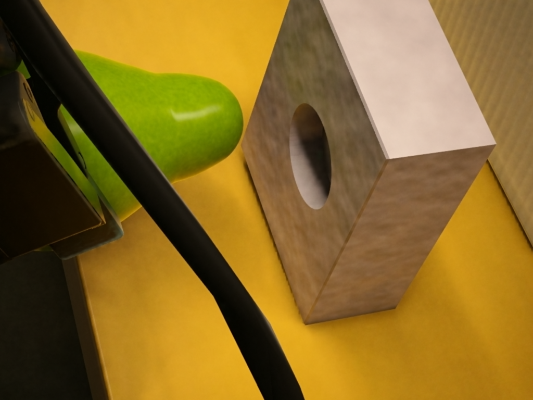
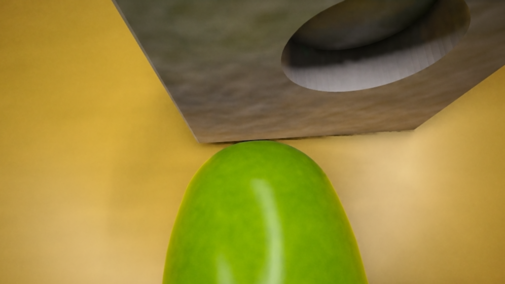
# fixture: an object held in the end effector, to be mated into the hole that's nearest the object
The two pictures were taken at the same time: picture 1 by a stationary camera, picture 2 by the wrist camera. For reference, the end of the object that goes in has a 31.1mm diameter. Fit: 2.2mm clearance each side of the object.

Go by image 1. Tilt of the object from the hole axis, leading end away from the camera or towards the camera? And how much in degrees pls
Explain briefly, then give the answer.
Leading end at (239, 115)
50 mm back along its center line: (96, 139)
If it were straight, that would be at (96, 132)
The difference has a component of 2.5 px away from the camera
At about 0.67 px/mm, that's 2.5 / 0.67 = 3.7 mm
Its tail end leans asin(3.7 / 50) = 4° that way, so its leading end points towards the camera
Answer: Towards, 4°
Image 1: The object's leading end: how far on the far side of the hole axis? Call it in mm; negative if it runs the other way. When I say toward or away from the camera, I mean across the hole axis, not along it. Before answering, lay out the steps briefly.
Image 1: leading end at (239, 115), hole at (309, 156)
Image 2: leading end at (255, 144), hole at (367, 52)
Let g be the gap along the axis, d the offset away from image 1's camera, and s the offset downward in image 1
s ≈ -16.7 mm
In image 1 it looks 21.9 mm out along the axis: 0.93 g + 0.37 d + 0.01 s = 21.9
In image 2 it looks -24.3 mm across the axis (right is positive): -0.84 d + 0.54 s = -24.3
Solving: g = 16.5 mm, d = 18.2 mm
Answer: 18.2
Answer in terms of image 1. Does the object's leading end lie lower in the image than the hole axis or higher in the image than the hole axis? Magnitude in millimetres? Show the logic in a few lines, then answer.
Leading end at (239, 115), hole at (309, 156)
Gap along the axis ≈ 16.4 mm
Pushed straight in, it lands at (284, 109)
Its miss has a component of 49.3 px up in the image
Scale that way ≈ 2.95 px/mm
Offset = 49.3 / 2.95 = 16.7 mm
Answer: Higher, 16.7 mm
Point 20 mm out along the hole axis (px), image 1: (253, 163)
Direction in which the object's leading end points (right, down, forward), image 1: [0.95, -0.18, 0.27]
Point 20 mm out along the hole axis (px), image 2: (385, 146)
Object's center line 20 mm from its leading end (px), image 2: (261, 246)
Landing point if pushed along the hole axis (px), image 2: (250, 73)
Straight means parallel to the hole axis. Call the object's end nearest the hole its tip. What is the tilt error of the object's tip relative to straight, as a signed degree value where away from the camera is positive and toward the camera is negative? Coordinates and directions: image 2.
-5°
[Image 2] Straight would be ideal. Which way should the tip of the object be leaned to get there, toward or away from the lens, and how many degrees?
Away from the lens, 5°
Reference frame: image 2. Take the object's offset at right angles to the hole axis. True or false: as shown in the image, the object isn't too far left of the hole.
False
